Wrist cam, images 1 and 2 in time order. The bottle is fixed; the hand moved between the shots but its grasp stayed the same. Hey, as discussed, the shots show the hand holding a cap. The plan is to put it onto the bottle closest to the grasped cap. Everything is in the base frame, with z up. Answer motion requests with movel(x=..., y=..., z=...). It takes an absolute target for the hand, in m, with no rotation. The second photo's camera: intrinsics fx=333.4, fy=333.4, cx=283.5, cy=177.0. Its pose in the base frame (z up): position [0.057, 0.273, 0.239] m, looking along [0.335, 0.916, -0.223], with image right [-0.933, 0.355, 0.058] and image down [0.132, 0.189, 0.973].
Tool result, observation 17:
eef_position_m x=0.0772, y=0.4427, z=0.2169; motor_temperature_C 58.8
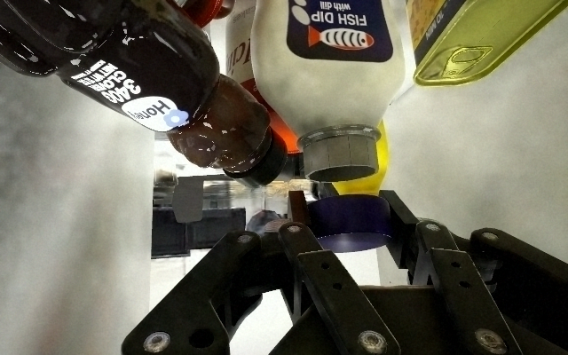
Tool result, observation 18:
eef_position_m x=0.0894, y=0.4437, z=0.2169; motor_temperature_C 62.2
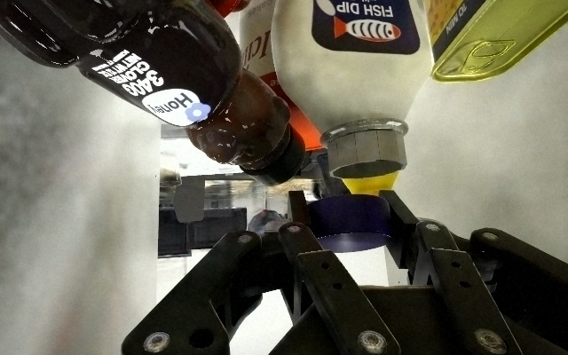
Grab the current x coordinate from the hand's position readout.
0.0894 m
